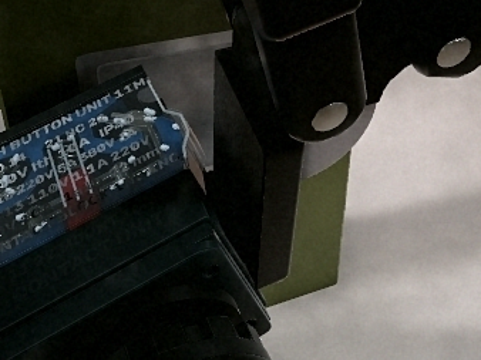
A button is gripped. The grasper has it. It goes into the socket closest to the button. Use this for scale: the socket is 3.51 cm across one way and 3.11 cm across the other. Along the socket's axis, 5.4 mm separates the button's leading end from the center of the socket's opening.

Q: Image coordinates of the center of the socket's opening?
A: [202, 110]

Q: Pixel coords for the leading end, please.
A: [86, 158]

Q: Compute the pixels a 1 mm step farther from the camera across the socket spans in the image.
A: 3.8

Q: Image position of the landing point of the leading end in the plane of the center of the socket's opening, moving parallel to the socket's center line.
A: [82, 137]

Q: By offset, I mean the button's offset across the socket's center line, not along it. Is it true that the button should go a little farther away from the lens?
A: Yes

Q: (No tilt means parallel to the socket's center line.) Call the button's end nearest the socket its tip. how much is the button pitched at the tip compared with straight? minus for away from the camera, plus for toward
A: +1.6°

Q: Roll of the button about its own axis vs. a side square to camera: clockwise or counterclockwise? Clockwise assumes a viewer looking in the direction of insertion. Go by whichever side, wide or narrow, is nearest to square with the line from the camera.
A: counterclockwise

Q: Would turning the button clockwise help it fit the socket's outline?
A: Yes.

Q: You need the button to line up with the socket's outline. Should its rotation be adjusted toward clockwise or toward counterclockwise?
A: It should be adjusted toward clockwise.

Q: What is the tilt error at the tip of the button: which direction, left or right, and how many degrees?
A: Left, 5.0°

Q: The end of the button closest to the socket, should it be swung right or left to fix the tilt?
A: It should be swung right.

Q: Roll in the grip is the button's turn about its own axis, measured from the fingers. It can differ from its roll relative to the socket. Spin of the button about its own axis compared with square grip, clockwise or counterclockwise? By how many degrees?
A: counterclockwise, 18.6°
